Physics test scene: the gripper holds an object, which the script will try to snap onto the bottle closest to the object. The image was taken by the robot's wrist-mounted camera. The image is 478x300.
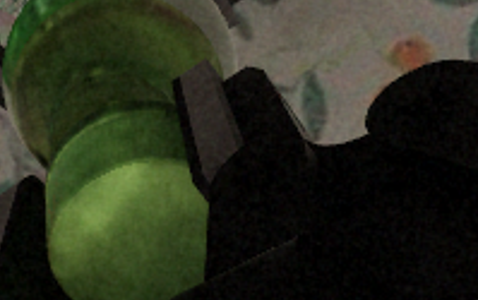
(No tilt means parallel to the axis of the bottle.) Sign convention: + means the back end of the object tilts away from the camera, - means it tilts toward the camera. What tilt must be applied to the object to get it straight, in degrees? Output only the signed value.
-10
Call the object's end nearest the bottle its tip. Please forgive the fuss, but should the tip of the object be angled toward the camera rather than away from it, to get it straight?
No
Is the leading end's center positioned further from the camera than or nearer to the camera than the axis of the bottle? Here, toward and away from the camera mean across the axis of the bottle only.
nearer
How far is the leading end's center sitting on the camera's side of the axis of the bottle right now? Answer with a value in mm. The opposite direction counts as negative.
5.8
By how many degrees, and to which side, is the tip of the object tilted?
7° to the left
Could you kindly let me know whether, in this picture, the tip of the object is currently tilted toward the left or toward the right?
The tip is tilted toward the left.
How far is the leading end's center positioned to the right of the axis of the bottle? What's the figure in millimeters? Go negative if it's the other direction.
4.4
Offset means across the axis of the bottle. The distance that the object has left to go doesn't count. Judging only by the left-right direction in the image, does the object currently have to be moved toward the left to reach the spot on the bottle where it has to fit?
Yes
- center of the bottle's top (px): (113, 164)
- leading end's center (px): (137, 179)
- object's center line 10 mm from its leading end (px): (144, 217)
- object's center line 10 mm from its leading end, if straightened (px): (136, 207)
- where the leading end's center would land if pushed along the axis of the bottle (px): (137, 136)
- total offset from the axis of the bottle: 7.3 mm
